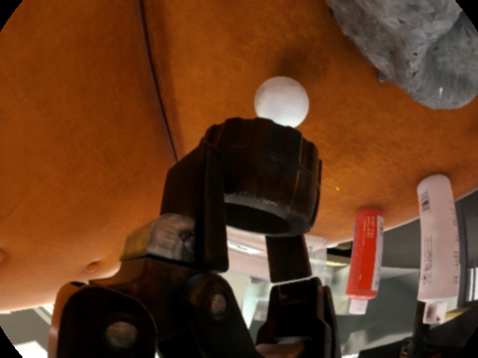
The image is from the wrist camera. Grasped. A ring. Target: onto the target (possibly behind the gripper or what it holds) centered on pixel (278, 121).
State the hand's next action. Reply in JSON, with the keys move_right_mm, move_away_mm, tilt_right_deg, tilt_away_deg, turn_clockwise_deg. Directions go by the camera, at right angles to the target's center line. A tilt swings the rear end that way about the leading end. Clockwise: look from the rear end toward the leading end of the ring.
{"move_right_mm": 5.9, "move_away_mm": 4.6, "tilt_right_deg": 0, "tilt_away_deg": 0, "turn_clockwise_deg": 0}
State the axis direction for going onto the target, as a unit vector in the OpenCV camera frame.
[0.24, -0.87, 0.44]
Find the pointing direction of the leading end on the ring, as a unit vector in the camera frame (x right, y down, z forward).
[0.24, -0.87, 0.44]
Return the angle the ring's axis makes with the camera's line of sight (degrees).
57 degrees
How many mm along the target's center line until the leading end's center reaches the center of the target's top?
34.3 mm
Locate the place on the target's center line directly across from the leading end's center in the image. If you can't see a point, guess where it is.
(270, 167)
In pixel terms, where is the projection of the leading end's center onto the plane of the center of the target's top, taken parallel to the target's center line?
(270, 114)
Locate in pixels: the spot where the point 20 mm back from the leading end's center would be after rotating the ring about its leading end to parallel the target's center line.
(251, 196)
